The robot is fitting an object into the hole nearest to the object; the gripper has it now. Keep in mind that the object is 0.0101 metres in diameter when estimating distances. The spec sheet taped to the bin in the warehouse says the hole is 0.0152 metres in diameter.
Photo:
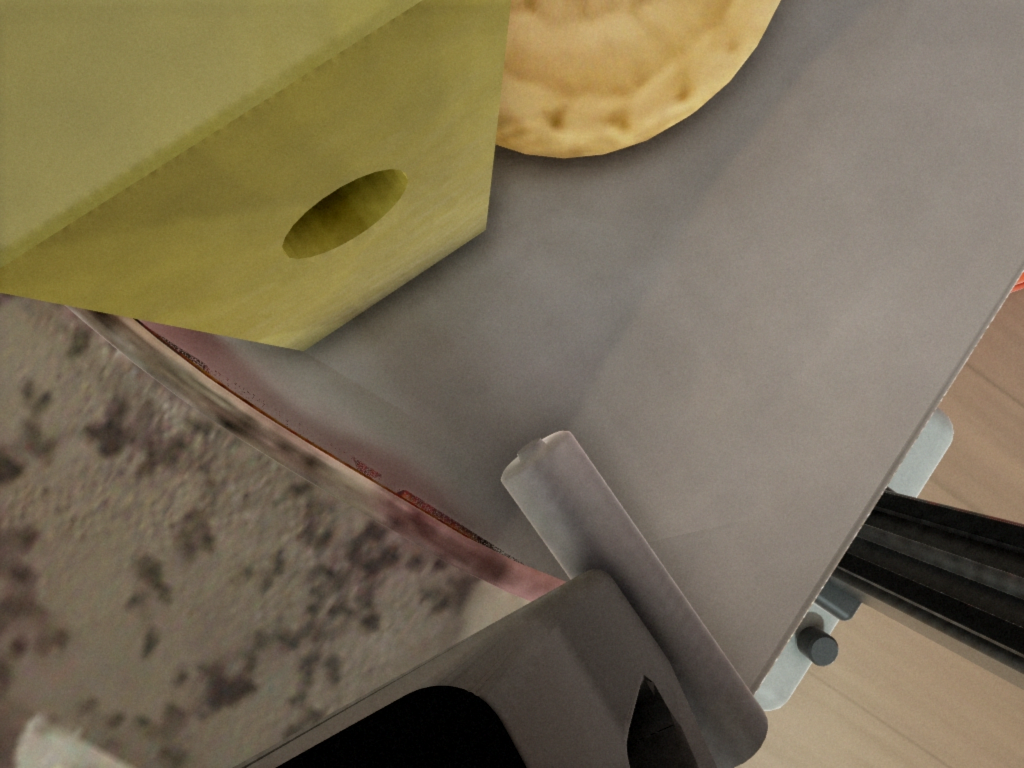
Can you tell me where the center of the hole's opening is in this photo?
(347, 216)
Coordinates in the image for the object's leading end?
(528, 446)
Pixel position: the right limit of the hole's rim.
(407, 176)
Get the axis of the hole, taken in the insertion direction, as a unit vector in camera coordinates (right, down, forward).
[-0.56, -0.82, -0.04]
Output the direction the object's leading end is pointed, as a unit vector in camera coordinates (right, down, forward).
[-0.57, -0.82, -0.07]
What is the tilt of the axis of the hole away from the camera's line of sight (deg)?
71°
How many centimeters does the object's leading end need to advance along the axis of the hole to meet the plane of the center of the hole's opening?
3.20 cm
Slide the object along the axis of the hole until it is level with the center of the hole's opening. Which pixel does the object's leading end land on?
(375, 222)
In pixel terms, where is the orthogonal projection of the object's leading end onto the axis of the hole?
(518, 464)
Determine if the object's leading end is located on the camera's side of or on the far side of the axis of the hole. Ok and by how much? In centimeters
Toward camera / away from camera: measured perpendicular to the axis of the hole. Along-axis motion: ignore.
Far side, 0.70 cm
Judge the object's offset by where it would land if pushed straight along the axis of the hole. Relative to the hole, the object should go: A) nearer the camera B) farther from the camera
A
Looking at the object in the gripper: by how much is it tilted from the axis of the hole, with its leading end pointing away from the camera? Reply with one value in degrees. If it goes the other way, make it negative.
-1
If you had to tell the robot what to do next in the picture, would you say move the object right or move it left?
I'd say move it left.
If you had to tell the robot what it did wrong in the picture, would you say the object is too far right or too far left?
I'd say it's too far right.
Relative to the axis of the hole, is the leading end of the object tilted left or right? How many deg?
Left, 1°
